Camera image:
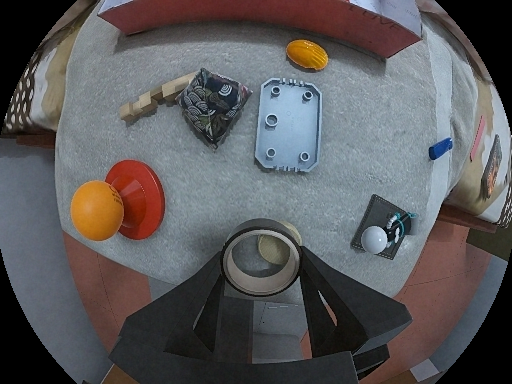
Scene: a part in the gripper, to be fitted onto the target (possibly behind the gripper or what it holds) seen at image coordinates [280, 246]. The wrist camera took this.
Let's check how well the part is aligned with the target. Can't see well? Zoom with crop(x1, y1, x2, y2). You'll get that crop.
crop(190, 180, 320, 310)
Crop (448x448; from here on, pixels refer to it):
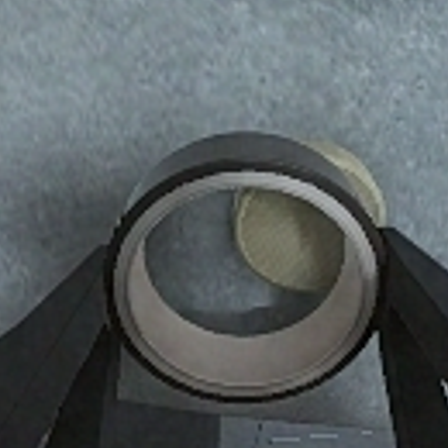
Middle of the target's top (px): [311, 228]
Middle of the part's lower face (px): [244, 252]
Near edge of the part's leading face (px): [222, 132]
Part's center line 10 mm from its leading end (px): [245, 276]
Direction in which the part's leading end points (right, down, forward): [0.01, -0.11, 0.99]
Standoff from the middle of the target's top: 10 mm
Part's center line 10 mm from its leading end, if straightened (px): [245, 277]
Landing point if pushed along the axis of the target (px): [243, 231]
